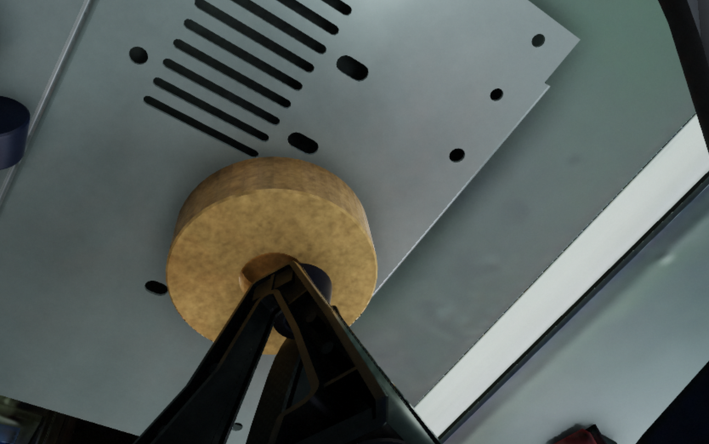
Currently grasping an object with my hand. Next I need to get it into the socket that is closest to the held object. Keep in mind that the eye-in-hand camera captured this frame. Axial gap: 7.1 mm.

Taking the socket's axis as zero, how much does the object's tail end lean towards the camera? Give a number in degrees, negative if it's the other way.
-1
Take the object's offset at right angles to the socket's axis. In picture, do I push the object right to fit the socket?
No
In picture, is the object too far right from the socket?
Yes
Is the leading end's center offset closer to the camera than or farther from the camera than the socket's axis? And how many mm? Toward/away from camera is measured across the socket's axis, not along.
closer, 3 mm
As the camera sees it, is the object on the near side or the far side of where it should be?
the near side
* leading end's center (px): [298, 288]
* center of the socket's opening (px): [273, 280]
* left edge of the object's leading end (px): [265, 289]
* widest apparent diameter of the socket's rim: 69 px
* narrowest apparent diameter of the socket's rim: 53 px
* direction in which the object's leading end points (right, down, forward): [-0.08, -0.52, 0.85]
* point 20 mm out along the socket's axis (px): [273, 330]
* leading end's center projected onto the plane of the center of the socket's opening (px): [297, 271]
